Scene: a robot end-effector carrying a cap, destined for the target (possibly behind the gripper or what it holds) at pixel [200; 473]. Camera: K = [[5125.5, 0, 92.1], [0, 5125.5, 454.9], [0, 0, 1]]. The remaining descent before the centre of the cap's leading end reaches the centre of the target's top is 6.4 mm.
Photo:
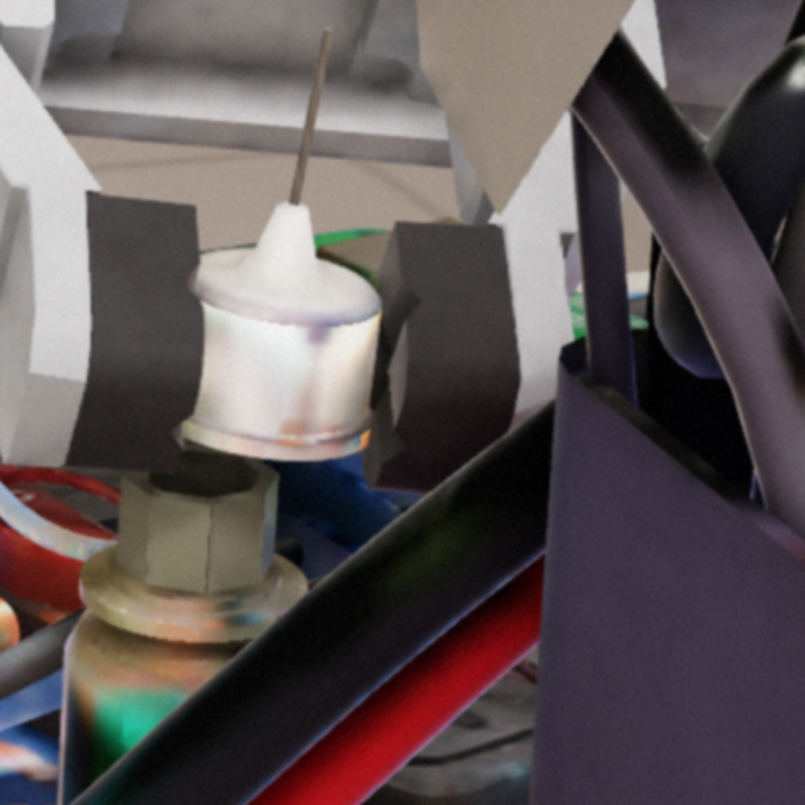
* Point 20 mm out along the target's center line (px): [212, 257]
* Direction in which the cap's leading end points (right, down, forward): [-0.13, 0.92, 0.36]

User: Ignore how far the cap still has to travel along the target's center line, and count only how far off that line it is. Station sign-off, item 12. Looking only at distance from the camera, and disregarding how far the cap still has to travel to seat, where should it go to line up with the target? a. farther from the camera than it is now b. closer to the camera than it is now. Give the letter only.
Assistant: a

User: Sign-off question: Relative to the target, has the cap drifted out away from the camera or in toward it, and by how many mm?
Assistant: In toward the camera, 1.9 mm

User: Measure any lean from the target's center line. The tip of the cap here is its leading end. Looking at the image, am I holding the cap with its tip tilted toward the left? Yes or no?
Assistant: Yes
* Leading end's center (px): [259, 417]
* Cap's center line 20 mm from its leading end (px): [294, 197]
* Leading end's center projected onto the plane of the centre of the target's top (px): [255, 485]
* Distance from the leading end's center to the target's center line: 5.2 mm
